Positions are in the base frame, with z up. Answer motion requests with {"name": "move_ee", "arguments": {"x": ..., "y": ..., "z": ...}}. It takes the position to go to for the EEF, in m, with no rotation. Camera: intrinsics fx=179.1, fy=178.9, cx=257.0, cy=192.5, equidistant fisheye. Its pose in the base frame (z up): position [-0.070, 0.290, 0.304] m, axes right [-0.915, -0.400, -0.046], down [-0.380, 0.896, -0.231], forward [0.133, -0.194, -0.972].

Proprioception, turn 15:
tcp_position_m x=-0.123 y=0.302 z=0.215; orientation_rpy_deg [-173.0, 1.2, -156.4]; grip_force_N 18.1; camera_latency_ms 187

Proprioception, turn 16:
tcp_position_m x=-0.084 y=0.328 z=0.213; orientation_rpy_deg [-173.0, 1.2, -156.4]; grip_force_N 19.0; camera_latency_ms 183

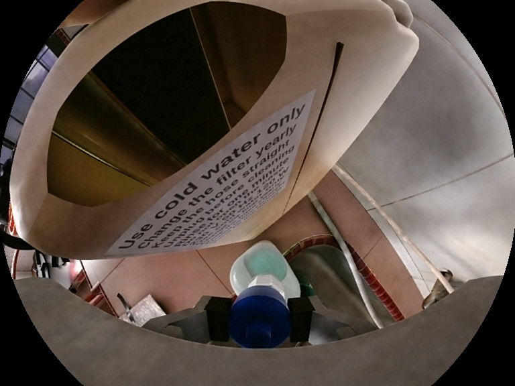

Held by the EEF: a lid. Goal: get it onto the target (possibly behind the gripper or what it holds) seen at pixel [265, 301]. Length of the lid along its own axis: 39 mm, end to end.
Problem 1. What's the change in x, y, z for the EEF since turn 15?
x=0.039 y=0.026 z=-0.002
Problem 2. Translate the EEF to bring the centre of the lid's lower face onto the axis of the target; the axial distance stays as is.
{"name": "move_ee", "arguments": {"x": -0.085, "y": 0.324, "z": 0.213}}
